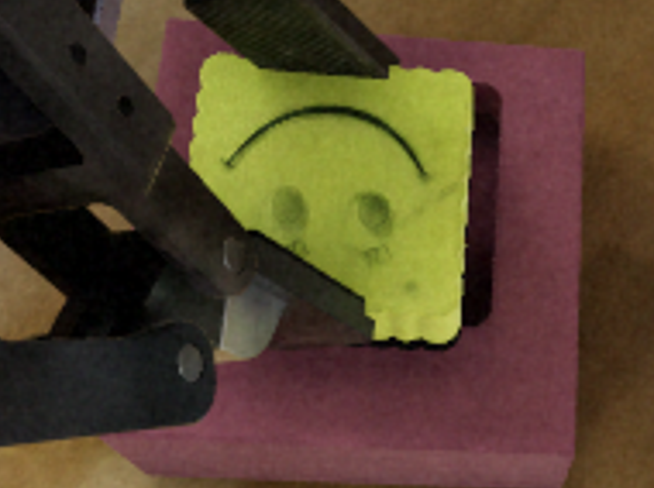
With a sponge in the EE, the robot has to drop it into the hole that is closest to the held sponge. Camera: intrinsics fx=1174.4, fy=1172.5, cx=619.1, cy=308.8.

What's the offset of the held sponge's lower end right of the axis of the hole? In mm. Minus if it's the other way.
-5.5
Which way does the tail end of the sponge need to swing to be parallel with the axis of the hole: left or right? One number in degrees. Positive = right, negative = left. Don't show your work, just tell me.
0
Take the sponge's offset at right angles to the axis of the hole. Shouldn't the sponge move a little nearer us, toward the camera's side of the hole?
No
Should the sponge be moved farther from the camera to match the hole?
Yes
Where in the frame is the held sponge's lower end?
[339, 226]
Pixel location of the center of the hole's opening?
[360, 193]
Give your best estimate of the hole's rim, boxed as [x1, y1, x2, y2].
[202, 64, 503, 329]
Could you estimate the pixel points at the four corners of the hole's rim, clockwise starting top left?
[237, 64], [503, 84], [490, 329], [202, 314]
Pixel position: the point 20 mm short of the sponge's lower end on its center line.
[327, 184]
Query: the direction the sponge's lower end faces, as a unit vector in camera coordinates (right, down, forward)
[-0.12, 0.32, 0.94]
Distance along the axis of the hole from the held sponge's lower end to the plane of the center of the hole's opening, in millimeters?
4.5 mm
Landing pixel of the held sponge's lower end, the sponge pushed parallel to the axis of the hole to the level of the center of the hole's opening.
[341, 235]
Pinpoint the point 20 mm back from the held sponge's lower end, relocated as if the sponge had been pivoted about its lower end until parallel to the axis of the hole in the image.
[328, 183]
